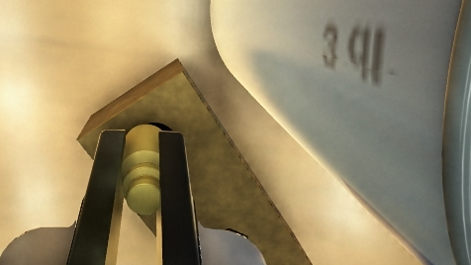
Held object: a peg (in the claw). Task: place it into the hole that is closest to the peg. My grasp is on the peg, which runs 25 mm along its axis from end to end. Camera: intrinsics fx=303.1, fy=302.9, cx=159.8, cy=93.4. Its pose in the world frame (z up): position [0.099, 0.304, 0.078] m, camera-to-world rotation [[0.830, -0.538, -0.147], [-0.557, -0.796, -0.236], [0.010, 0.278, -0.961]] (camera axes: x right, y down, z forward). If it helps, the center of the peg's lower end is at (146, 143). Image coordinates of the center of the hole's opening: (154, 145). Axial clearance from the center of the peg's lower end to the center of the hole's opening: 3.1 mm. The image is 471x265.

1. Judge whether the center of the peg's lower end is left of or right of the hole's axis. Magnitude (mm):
2.5 mm left

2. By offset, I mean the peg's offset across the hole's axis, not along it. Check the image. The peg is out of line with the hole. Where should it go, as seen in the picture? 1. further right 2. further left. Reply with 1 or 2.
1

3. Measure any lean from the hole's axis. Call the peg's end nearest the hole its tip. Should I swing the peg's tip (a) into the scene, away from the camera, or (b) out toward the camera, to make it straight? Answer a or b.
a

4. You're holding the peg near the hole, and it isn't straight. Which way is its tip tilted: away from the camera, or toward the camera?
toward

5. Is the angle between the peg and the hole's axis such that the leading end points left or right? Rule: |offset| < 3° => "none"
none

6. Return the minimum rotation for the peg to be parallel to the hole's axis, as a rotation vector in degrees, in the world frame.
[-3, 1, 0]

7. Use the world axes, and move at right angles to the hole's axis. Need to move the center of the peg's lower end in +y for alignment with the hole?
no

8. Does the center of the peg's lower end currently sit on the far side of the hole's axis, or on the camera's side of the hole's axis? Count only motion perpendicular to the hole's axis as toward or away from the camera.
camera's side

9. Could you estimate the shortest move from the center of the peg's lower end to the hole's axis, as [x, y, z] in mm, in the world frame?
[0.7, -3.3, 0.0]

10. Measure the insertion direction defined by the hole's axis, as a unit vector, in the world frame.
[0.00, 0.00, -1.00]
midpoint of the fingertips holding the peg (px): (142, 156)
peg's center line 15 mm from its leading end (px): (144, 172)
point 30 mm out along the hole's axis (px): (153, 207)
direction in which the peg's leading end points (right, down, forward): [-0.02, -0.33, 0.95]
